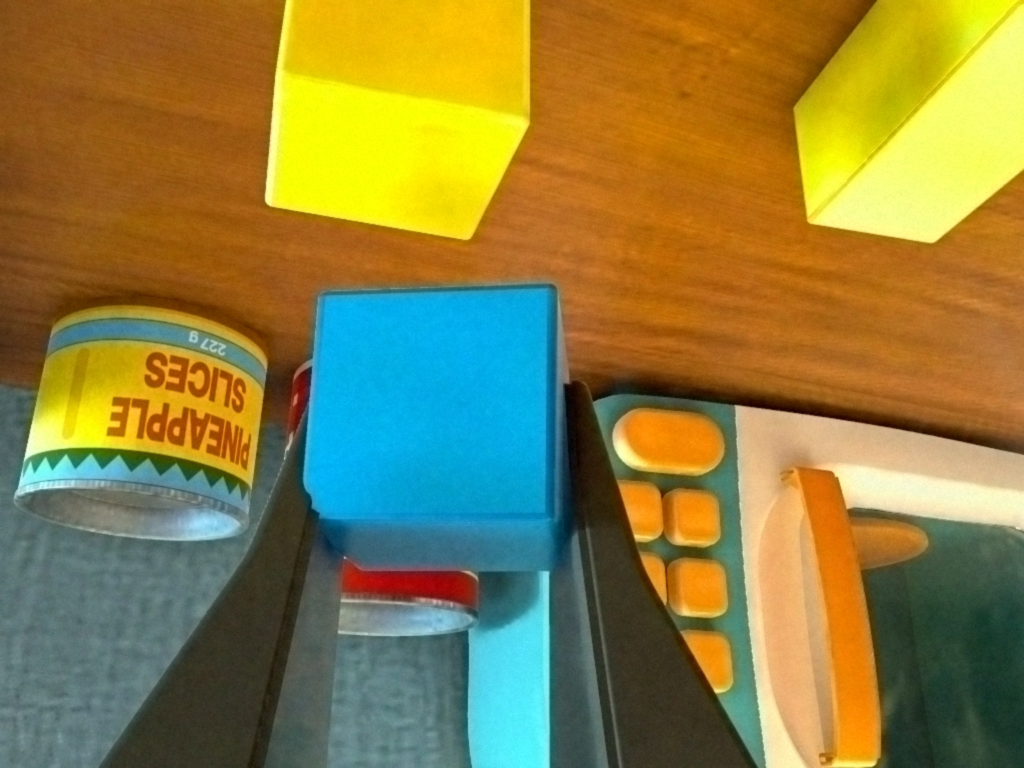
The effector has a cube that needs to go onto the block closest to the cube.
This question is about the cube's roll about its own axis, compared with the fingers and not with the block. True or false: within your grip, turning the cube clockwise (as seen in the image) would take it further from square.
False
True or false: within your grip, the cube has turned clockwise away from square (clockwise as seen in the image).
False
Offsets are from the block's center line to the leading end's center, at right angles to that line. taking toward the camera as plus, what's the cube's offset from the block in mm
-9.8 mm
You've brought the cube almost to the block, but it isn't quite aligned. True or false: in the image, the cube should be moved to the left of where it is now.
True
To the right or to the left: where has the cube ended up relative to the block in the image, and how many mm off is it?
To the right, 10.1 mm
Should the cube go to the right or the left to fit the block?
It should go to the left.
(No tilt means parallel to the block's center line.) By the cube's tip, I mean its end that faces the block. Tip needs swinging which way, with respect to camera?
Away from the camera.
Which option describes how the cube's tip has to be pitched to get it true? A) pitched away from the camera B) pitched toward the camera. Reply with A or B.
A
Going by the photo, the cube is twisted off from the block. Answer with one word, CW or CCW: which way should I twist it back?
CW
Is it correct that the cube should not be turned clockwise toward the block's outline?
No
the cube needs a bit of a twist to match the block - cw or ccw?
cw
